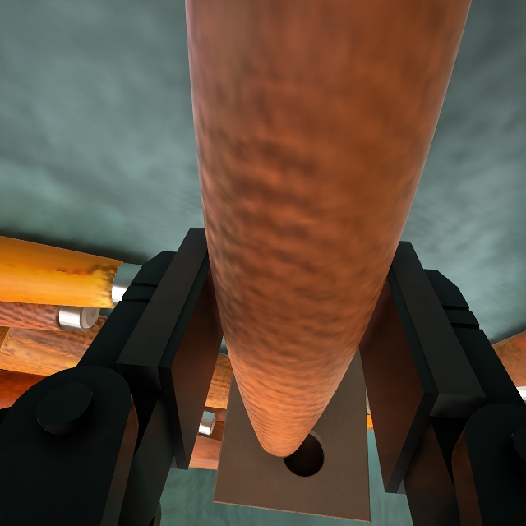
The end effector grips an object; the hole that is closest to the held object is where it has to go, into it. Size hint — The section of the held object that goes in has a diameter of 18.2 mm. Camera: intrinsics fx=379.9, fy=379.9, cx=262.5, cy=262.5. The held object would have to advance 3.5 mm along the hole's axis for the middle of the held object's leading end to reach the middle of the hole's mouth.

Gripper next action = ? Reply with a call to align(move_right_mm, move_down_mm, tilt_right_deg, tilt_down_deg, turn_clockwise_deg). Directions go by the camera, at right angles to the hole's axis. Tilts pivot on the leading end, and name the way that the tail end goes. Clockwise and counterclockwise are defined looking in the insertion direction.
align(10.6, 5.3, -2, 4, 0)
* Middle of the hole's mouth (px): [303, 451]
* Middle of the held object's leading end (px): [279, 437]
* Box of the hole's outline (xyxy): [281, 428, 325, 476]
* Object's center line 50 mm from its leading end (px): [283, 403]
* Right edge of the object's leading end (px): [298, 437]
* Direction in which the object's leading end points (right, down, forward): [0.01, 0.60, 0.80]
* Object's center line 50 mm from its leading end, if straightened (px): [278, 413]
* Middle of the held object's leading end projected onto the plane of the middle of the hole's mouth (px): [279, 438]
